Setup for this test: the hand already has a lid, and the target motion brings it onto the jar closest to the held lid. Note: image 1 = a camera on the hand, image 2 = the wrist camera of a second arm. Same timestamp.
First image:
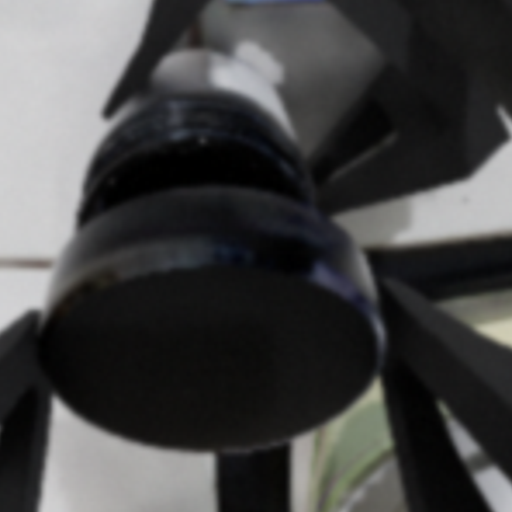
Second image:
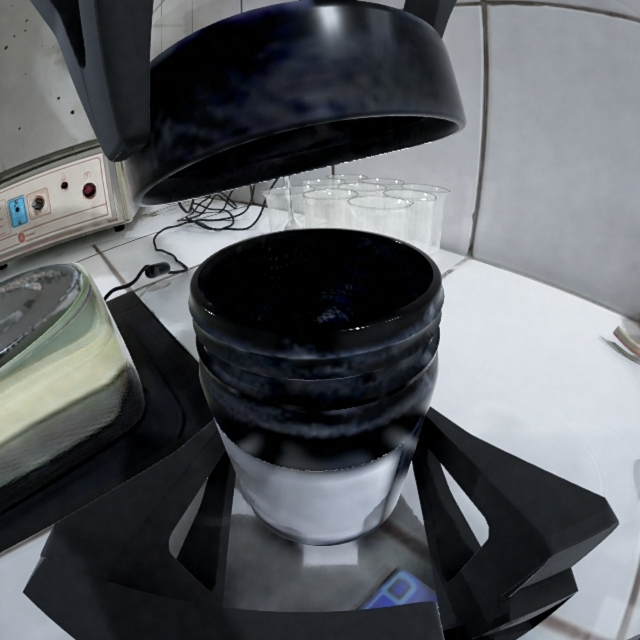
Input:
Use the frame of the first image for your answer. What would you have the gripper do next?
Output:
Swing the lid's rear end 15° to the near side, pivoting on its leading end. Move the lid 4 mm left. Then push it straight on.
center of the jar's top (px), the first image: [195, 256]
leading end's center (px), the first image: [210, 310]
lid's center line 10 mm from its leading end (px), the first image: [212, 349]
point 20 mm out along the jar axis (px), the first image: [193, 304]
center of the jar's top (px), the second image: [314, 261]
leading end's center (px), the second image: [299, 160]
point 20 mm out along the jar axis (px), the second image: [310, 173]
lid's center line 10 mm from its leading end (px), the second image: [287, 115]
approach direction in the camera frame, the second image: [0.03, 0.84, 0.53]
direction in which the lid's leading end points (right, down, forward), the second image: [0.22, 0.90, 0.36]
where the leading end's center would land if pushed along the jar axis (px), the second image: [304, 266]
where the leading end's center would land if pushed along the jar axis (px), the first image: [210, 254]
